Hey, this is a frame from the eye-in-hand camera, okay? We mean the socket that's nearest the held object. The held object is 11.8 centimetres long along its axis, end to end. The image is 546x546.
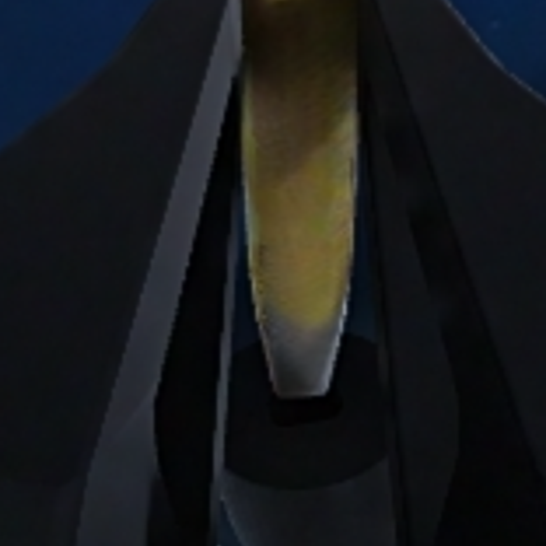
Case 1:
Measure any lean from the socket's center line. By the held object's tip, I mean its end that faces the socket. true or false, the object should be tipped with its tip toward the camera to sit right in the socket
true
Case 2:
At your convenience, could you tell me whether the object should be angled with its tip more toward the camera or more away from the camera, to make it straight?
Toward
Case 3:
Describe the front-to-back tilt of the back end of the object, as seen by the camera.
Leaning toward the camera
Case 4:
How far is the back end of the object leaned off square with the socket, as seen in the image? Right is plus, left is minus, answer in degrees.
6°
